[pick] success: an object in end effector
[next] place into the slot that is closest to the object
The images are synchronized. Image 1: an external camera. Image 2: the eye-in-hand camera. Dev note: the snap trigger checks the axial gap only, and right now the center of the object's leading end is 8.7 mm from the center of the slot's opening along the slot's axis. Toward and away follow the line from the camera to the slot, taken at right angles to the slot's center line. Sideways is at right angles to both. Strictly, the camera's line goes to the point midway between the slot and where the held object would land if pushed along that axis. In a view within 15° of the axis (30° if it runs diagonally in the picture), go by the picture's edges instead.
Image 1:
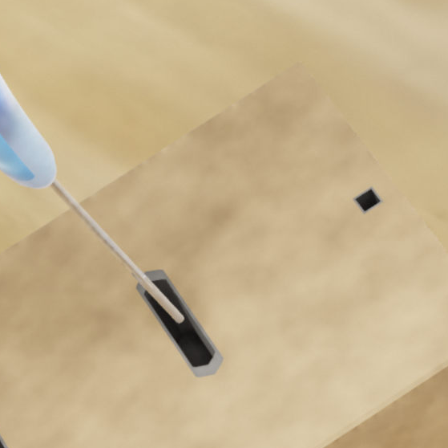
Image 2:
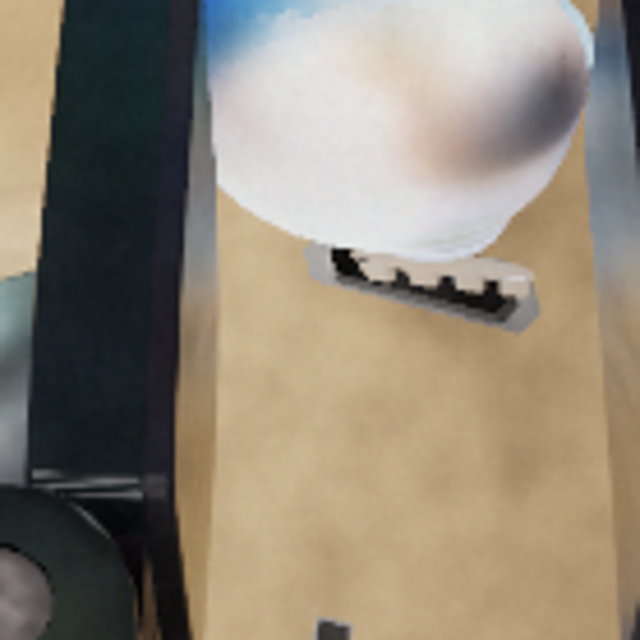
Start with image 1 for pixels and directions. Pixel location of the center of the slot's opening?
[179, 322]

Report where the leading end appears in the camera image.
[154, 291]

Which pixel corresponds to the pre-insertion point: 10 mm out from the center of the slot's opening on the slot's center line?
[163, 294]

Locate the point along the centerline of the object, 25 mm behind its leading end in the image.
[102, 237]

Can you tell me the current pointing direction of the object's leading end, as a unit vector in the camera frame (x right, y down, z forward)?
[0.30, 0.40, 0.87]

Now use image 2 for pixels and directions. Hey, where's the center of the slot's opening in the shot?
[421, 281]

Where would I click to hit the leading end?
[447, 281]

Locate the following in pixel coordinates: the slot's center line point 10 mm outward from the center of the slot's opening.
[423, 285]

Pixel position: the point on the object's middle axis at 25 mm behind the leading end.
[440, 257]

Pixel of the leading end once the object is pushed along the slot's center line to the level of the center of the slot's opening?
[445, 278]

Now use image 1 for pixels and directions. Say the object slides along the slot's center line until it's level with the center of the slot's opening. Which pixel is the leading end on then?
[168, 316]

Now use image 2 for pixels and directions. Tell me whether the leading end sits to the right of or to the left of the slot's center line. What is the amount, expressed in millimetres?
2.7 mm right

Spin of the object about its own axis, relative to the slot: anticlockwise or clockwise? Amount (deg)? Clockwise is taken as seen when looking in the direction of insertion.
7.9° anticlockwise

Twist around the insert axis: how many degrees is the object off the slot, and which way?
7.9°, counterclockwise

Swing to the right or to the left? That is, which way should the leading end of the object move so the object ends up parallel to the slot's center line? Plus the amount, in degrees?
2.9° left

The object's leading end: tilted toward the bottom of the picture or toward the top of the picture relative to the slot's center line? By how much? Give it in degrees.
8.0° down

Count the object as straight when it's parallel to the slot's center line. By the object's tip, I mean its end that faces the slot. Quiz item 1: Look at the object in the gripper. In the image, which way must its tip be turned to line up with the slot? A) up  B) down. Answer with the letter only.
A

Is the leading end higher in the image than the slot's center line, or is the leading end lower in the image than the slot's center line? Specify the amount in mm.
0.3 mm higher

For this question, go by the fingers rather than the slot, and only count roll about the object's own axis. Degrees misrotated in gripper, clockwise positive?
+7.5°

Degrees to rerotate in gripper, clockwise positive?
-7.5°

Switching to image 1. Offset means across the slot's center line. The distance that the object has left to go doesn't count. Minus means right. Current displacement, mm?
1.1 mm

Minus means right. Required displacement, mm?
-1.1 mm
